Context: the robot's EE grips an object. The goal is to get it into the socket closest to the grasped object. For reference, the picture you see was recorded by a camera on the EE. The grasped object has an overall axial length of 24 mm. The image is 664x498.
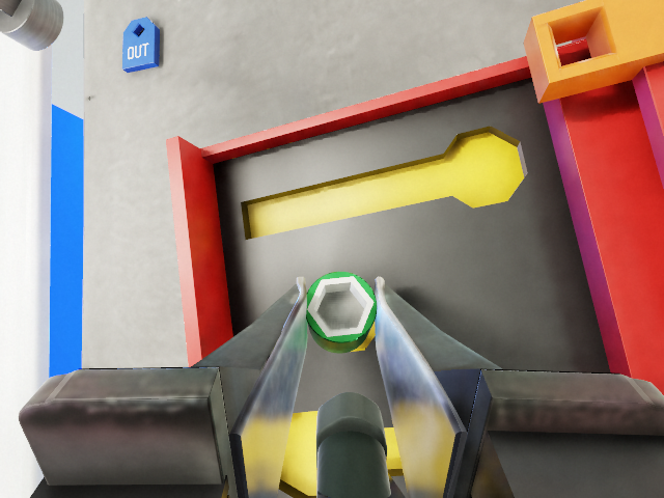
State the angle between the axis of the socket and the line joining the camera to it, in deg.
13.8 degrees
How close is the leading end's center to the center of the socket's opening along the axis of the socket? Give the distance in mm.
Hard to tell from nearly end-on: roughly 0 to 15 mm. A look from the side would settle it.
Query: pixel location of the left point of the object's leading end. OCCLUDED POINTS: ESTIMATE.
[308, 319]
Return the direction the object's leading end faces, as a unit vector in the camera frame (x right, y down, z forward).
[0.00, 0.37, 0.93]
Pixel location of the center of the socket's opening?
[346, 319]
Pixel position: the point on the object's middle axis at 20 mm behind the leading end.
[340, 308]
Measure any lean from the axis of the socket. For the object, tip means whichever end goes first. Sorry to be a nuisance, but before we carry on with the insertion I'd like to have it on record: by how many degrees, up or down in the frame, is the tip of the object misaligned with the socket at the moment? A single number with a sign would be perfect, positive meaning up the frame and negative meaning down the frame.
-15.8°
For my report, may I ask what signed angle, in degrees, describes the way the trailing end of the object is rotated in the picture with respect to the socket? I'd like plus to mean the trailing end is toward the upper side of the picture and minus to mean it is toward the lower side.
+15.8°
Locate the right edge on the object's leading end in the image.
[370, 324]
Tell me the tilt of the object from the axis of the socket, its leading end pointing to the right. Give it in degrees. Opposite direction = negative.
-14.5
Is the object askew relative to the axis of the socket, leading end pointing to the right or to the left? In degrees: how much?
left, 14.5 degrees
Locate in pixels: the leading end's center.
[339, 321]
